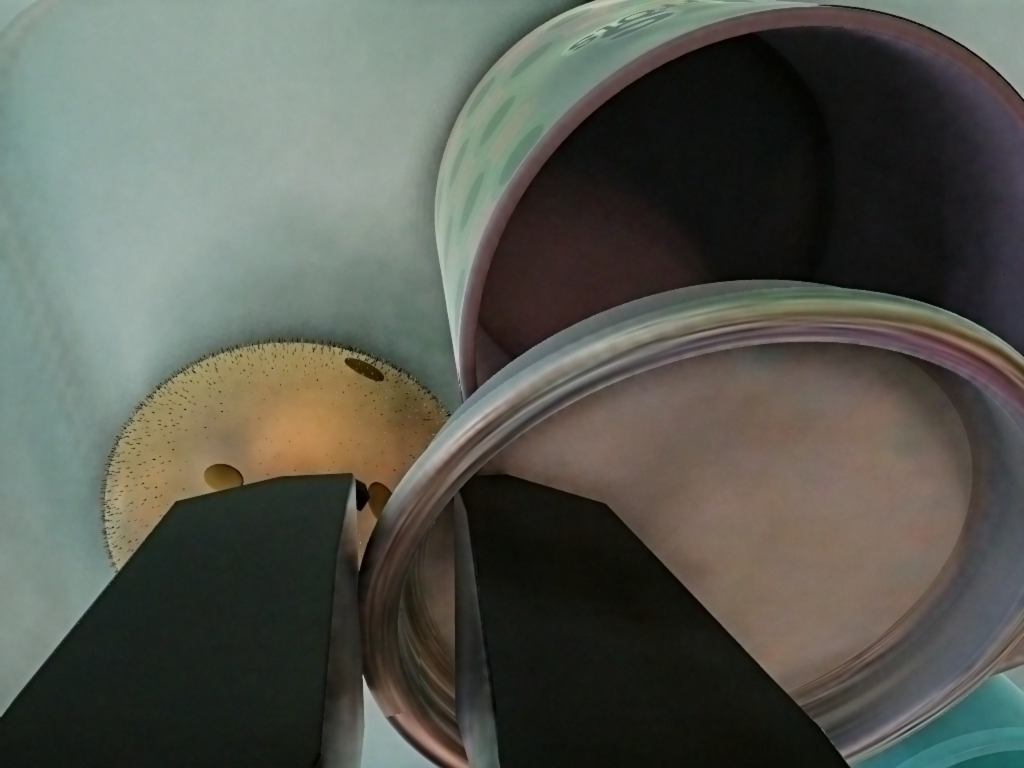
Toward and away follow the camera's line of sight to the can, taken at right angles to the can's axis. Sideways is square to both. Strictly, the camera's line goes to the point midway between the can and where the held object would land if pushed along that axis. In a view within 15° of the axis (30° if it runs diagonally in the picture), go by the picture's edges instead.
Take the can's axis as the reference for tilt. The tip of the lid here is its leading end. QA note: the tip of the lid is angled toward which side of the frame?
Right
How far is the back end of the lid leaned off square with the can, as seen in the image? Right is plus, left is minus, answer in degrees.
-7°
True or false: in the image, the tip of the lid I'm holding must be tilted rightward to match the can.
False
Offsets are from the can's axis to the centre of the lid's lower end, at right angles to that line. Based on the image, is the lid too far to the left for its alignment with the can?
Yes
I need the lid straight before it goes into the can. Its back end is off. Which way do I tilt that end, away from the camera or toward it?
Toward the camera.
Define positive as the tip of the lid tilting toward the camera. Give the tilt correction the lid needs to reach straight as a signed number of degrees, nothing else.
-10
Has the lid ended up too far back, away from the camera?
Yes
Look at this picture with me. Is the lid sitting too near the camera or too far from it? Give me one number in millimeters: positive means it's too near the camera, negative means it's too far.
-8 mm
